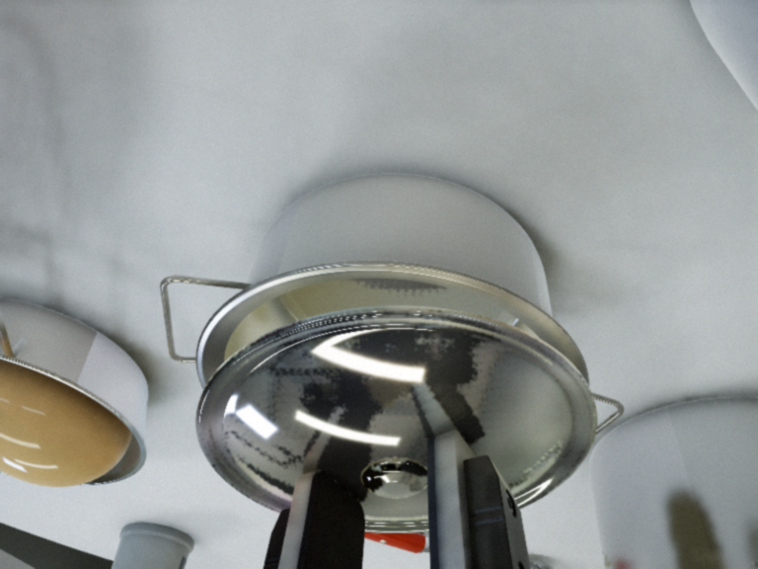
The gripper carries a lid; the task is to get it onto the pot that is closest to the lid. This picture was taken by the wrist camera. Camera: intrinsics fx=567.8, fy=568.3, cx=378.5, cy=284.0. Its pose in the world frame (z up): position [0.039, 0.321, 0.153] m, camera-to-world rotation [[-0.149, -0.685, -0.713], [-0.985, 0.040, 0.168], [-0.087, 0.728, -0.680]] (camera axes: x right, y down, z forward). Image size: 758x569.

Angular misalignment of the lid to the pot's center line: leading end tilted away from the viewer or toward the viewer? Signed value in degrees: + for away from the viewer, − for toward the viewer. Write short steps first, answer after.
Leading end at (395, 442)
10 mm back along its center line: (396, 481)
If it were straight, that would be at (392, 483)
The difference has a component of 1.5 px toward the viewer
At about 1.92 px/mm, that's 1.5 / 1.92 = 0.8 mm
Its back end leans asin(0.8 / 10) = 5° that way, so its leading end points away from the viewer
Answer: 5
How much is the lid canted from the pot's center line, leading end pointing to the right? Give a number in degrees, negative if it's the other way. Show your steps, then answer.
Leading end at (395, 442)
10 mm back along its center line: (396, 481)
If it were straight, that would be at (392, 483)
The difference has a component of 3.6 px to the right
At about 4.48 px/mm, that's 3.6 / 4.48 = 0.8 mm
Its back end leans asin(0.8 / 10) = 5° that way, so its leading end points to the left
Answer: -5
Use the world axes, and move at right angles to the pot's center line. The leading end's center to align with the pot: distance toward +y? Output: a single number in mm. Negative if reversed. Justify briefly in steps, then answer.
Move to the right ≈ -2.6 mm, along [-0.17, -0.98, 0.00]
Move away from the viewer ≈ 3.6 mm, along [-0.98, 0.17, 0.00]
y: -2.6 × -0.98 + 3.6 × 0.17 = 3.2 mm
Answer: 3.2
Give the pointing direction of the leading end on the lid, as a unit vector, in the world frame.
[-0.06, 0.09, -0.99]
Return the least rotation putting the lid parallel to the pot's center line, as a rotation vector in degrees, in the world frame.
[-5, -4, 0]
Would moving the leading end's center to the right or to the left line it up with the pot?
left
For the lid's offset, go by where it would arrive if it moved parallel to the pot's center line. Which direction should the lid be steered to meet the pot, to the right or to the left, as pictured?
It should be steered to the left.
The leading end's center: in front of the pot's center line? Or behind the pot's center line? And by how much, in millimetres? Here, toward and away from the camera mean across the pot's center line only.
3.6 mm in front
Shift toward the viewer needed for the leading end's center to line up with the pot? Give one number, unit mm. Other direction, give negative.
-3.6
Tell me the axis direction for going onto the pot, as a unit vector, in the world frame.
[0.00, 0.00, -1.00]
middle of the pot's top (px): (388, 397)
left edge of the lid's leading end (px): (200, 438)
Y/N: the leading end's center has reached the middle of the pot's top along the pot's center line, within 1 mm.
no
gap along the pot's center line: 14.3 mm
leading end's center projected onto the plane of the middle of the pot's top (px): (399, 390)
